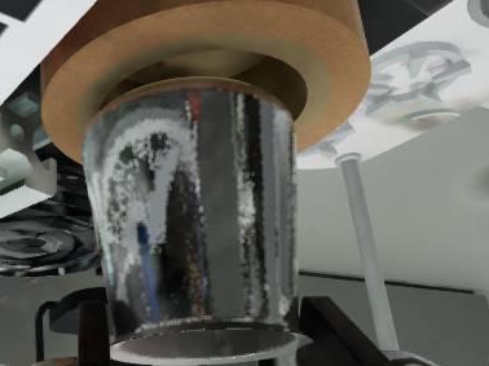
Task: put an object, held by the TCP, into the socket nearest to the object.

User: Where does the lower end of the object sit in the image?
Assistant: x=184, y=129
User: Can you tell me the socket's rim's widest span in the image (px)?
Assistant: 211 px
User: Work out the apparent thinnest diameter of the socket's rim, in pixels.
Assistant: 108 px
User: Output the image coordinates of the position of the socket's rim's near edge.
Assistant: x=195, y=51
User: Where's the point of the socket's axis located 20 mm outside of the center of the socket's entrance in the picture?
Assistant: x=206, y=171
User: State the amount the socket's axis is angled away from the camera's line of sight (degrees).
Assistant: 59°
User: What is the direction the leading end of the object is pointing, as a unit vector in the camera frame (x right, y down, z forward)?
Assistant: [-0.02, -0.94, 0.34]
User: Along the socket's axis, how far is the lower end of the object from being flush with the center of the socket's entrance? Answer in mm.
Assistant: 7 mm
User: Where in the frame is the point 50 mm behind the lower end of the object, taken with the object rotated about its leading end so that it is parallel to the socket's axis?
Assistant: x=200, y=286
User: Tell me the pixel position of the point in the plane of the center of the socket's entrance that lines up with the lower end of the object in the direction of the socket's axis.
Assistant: x=182, y=109
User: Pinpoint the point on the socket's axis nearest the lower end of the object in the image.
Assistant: x=202, y=134
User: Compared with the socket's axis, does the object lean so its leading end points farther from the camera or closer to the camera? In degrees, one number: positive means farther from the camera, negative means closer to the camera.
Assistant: 1
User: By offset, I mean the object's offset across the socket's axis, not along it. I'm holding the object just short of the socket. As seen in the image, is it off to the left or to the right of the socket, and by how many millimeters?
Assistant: To the left, 5 mm
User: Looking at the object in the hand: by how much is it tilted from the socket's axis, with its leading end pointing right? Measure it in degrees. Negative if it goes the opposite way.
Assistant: 1
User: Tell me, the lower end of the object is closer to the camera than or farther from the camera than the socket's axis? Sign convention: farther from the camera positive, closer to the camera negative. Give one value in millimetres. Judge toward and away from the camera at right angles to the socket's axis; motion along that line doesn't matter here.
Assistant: -5
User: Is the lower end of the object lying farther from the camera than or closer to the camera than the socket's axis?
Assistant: closer
